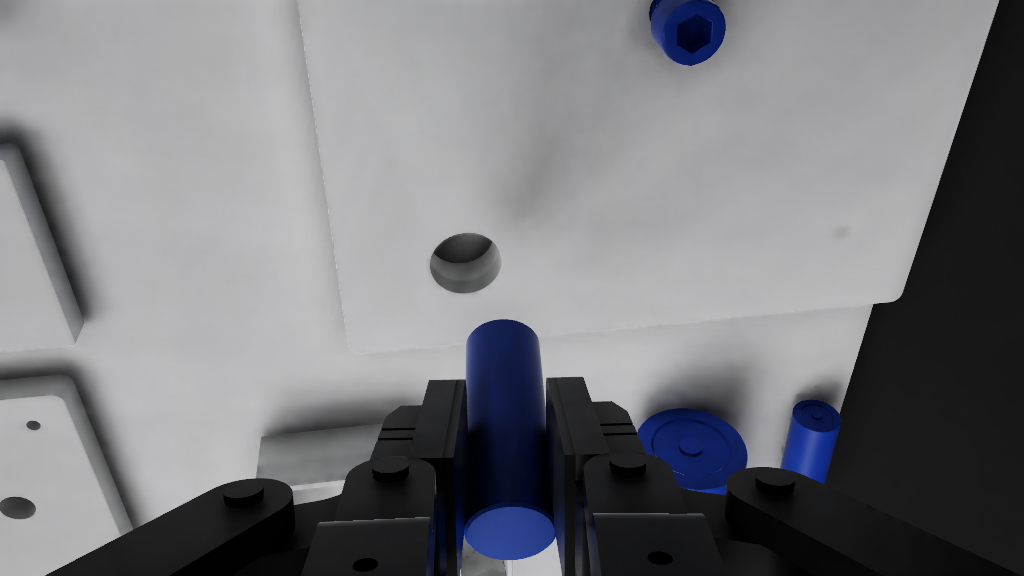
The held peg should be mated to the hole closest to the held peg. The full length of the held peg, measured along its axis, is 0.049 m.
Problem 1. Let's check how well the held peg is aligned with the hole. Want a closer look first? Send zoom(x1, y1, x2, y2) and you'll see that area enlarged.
zoom(210, 56, 730, 576)
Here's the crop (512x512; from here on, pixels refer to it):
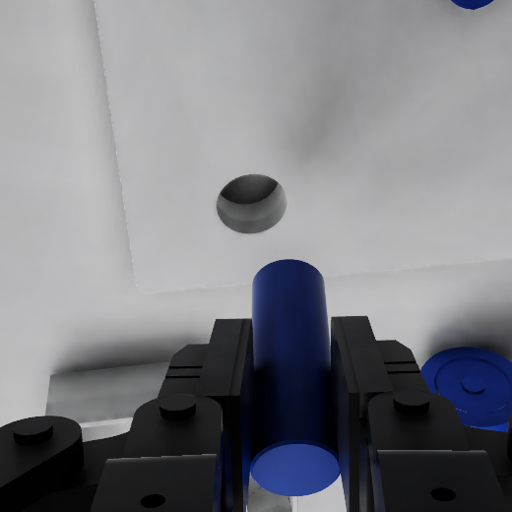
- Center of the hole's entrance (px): (252, 204)
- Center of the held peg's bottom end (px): (288, 285)
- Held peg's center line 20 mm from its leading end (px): (291, 350)
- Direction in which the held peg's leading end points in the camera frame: [-0.04, -0.61, 0.79]
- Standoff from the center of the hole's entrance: 2.62 cm
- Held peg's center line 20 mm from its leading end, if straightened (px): (302, 346)
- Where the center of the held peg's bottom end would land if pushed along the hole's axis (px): (273, 219)
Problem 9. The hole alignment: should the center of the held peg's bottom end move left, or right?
Left
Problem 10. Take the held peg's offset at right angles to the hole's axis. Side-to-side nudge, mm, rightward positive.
-4.3 mm
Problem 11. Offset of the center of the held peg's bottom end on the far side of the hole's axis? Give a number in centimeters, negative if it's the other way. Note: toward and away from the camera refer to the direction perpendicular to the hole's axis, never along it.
0.57
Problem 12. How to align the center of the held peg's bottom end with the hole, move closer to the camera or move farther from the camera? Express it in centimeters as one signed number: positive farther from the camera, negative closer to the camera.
-0.57
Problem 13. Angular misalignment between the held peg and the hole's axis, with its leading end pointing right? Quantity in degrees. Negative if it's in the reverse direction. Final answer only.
7
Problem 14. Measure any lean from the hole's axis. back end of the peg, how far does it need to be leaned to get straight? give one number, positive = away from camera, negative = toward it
-2°
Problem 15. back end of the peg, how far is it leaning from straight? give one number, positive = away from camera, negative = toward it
+2°
